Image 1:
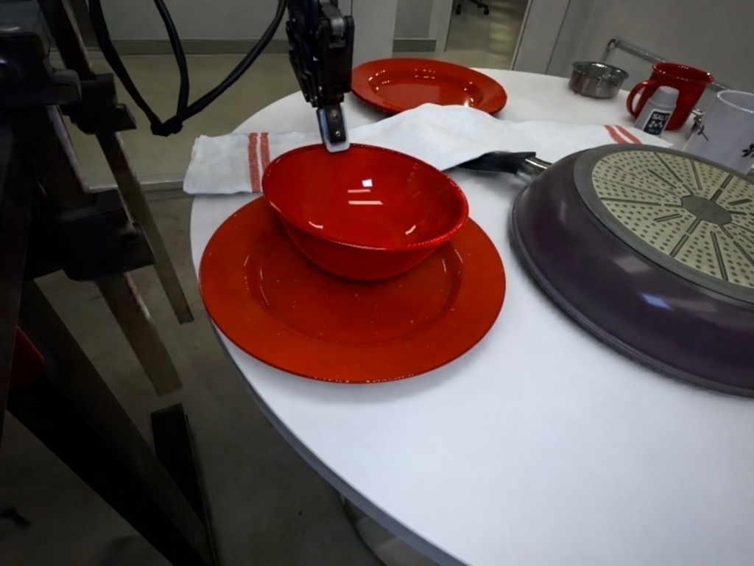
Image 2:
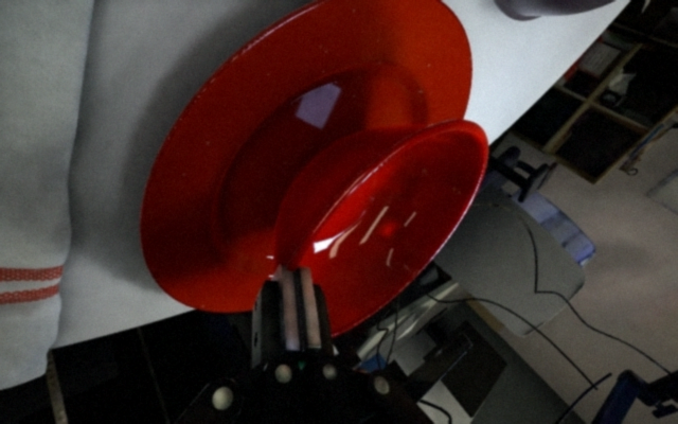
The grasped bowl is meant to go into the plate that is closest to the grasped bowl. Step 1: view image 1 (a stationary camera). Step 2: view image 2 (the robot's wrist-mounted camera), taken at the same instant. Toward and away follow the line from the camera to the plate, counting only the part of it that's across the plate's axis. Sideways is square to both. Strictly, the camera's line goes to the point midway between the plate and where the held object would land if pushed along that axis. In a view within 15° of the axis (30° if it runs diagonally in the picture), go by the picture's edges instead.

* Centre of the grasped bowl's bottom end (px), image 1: (358, 243)
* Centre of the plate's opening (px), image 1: (355, 254)
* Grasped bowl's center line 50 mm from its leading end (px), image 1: (367, 193)
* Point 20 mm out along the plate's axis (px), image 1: (356, 236)
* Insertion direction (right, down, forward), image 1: [-0.08, 0.72, 0.69]
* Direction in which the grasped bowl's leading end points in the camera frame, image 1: [-0.16, 0.75, 0.65]
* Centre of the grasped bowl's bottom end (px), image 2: (339, 197)
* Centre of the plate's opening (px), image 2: (340, 198)
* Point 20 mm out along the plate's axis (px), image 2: (356, 216)
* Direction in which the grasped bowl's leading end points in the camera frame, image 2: [-0.61, -0.59, 0.53]
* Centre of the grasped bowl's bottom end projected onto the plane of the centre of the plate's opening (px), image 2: (335, 193)
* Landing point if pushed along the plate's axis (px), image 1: (358, 247)
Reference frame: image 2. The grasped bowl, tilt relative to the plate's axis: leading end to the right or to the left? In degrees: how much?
Left, 4°
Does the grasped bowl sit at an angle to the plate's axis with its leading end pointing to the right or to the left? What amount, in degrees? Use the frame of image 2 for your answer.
Left, 4°
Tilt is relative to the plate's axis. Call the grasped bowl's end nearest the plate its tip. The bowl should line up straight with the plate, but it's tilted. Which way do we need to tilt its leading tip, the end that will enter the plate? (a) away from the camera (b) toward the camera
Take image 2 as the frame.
b
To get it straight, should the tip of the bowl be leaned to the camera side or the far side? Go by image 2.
Lean it 4° to the camera side.
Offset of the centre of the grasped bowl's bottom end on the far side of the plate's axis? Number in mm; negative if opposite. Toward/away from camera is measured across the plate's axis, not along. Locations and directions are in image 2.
-10
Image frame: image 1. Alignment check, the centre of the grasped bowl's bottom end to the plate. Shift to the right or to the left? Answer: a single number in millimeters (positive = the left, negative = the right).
2
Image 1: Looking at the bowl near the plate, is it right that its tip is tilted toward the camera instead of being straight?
Yes
